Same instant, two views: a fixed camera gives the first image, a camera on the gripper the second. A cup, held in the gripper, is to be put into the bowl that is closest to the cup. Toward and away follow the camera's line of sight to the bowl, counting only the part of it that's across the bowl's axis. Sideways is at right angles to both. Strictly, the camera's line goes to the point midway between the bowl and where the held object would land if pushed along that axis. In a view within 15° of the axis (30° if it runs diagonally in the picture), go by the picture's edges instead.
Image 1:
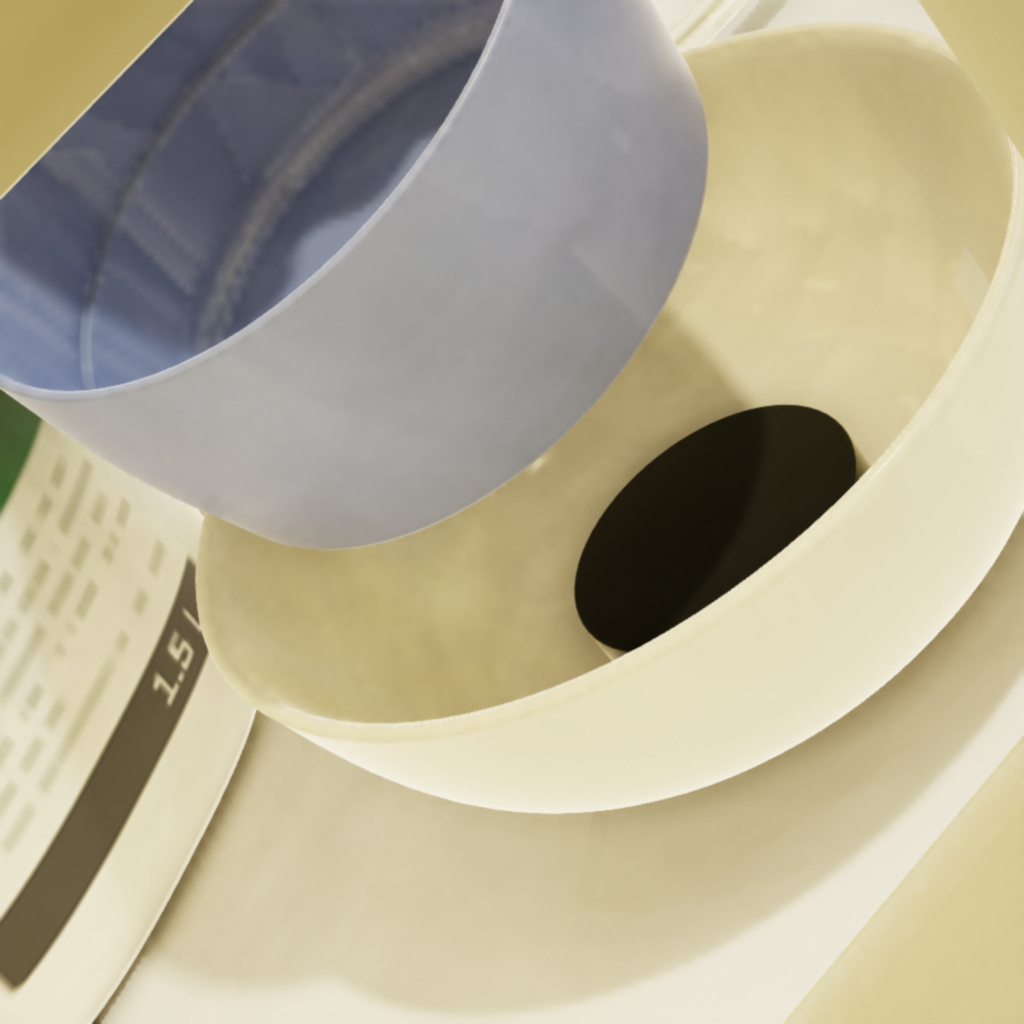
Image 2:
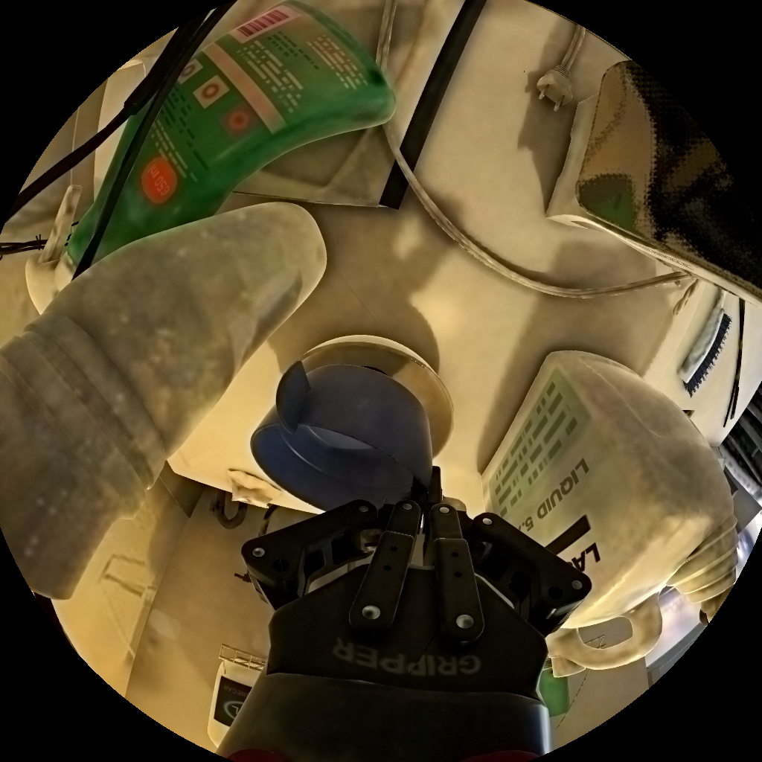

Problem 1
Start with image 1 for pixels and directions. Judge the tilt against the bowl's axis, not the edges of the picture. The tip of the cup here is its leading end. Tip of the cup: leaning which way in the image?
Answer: Right
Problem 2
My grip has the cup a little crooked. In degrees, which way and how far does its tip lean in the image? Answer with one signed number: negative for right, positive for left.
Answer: -7°
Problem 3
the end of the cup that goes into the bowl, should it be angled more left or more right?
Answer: left
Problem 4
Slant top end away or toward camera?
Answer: away
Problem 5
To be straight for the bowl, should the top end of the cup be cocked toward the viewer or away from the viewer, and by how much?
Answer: Away from the viewer, 9°
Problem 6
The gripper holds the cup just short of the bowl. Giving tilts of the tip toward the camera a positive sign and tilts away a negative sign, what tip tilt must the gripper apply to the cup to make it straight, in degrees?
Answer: +9°
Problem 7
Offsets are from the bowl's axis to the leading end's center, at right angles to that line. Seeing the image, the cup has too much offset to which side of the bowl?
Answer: The left
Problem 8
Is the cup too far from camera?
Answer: Yes
